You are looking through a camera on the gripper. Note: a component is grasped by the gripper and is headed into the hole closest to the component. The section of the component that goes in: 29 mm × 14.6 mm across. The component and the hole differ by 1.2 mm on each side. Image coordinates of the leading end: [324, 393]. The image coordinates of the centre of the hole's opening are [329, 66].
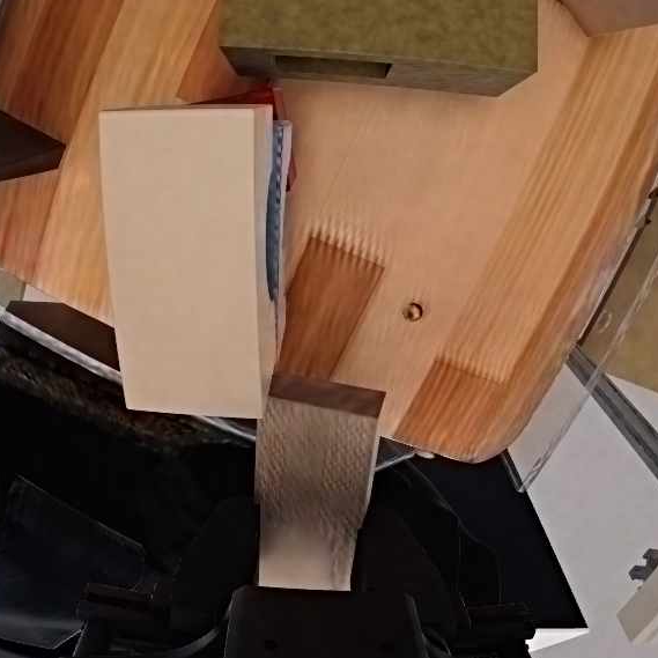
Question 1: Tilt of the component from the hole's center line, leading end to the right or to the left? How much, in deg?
1° right

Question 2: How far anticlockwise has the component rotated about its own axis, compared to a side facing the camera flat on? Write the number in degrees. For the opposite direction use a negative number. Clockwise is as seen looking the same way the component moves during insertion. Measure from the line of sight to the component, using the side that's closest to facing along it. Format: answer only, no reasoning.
12

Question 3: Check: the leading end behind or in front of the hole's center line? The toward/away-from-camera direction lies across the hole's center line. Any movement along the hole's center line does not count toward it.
In front

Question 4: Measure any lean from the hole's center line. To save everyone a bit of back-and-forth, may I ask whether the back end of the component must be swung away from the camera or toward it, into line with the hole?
Toward

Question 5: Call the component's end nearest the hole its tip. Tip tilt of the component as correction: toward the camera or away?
As correction, the tip should be tilted 11° away from the camera.

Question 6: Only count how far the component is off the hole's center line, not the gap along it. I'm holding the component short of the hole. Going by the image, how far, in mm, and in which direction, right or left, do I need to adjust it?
4.3 mm, left

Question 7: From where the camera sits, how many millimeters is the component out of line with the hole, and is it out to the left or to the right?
4.3 mm, to the right

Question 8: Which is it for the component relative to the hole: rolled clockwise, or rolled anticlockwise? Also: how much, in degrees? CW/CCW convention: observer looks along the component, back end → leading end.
14° anticlockwise

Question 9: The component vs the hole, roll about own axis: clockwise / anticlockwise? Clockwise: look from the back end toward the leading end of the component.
Anticlockwise

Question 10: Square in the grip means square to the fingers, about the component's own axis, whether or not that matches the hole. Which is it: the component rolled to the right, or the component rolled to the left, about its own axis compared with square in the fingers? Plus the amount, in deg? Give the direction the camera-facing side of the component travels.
16° left
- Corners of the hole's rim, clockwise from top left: [267, 54], [392, 63], [385, 78], [273, 70]
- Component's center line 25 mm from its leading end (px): [316, 473]
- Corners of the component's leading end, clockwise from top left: [277, 369], [387, 390], [378, 419], [257, 394]
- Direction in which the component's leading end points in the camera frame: [0.10, -0.98, -0.19]
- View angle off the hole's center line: 76°
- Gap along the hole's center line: 82.0 mm
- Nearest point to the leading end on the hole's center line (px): [308, 374]
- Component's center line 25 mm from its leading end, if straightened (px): [319, 483]
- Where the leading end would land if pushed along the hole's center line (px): [348, 53]
